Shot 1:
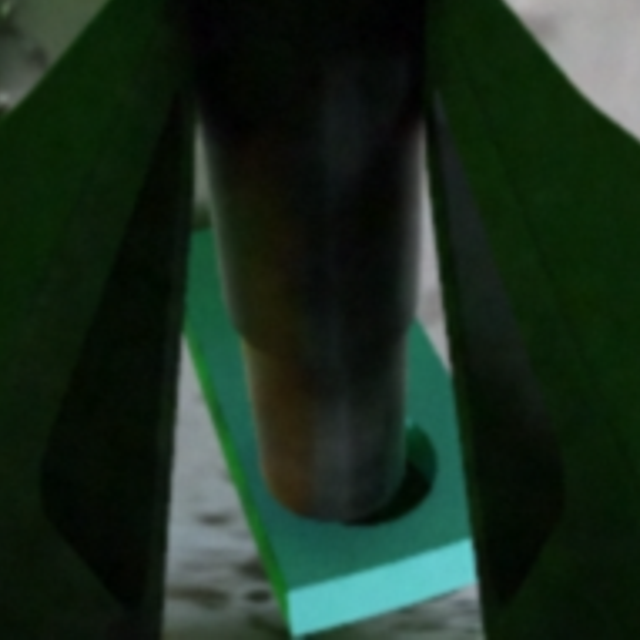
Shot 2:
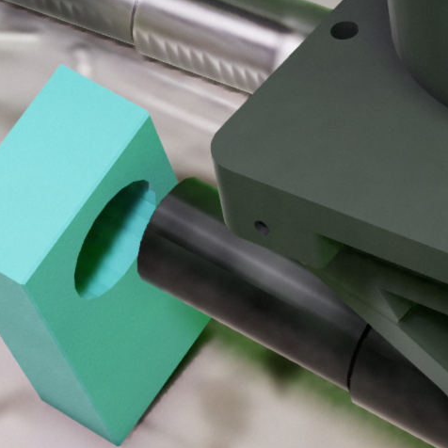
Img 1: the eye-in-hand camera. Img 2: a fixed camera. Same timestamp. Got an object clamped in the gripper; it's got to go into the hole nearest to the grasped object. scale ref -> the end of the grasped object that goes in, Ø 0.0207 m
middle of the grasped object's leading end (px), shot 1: (333, 467)
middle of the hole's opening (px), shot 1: (359, 464)
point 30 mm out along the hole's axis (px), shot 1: (361, 365)
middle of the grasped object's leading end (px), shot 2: (167, 227)
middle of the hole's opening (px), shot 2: (115, 239)
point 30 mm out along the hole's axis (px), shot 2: (249, 316)
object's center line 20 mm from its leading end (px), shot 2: (260, 276)
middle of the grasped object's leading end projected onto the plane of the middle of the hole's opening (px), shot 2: (128, 205)
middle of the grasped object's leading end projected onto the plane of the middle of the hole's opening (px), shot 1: (333, 493)
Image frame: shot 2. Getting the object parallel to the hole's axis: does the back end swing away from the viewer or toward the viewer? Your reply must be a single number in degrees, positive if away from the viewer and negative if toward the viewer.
0
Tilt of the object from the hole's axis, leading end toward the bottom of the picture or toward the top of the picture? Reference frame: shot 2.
down
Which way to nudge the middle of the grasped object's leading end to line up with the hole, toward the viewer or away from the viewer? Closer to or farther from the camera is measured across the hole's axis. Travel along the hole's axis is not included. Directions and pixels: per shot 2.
away
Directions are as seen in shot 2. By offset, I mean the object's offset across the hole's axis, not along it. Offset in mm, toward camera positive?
2.4 mm
